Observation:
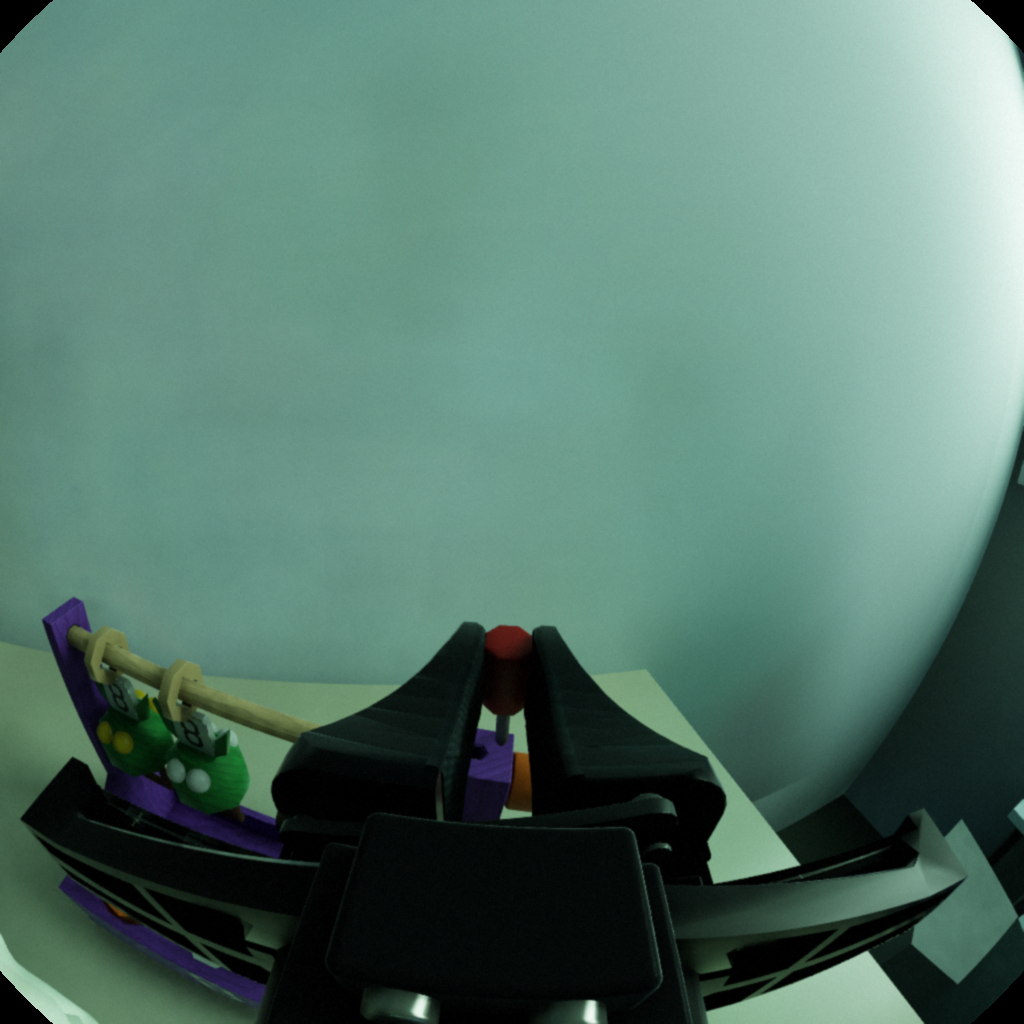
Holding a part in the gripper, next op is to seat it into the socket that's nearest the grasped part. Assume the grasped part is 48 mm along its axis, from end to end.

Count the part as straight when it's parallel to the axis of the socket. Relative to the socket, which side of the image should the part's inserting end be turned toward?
Left

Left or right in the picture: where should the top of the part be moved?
Right

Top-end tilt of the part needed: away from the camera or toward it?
The top end needs tilting 10° away from the camera.

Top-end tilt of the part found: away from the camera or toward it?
The top end is tilted 10° toward the camera.

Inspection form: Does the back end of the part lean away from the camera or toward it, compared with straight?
The back end leans 10° toward the camera.

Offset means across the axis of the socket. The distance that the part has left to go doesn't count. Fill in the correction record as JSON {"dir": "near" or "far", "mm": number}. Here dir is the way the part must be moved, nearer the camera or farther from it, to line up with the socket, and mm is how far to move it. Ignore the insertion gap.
{"dir": "near", "mm": 2.5}

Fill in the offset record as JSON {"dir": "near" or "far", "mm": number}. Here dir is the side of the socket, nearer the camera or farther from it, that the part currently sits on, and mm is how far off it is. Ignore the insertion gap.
{"dir": "far", "mm": 2.5}

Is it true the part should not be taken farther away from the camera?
Yes

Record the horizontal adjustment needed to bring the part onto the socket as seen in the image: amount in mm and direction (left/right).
7.4 mm left

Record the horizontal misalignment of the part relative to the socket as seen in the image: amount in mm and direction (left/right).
7.4 mm right
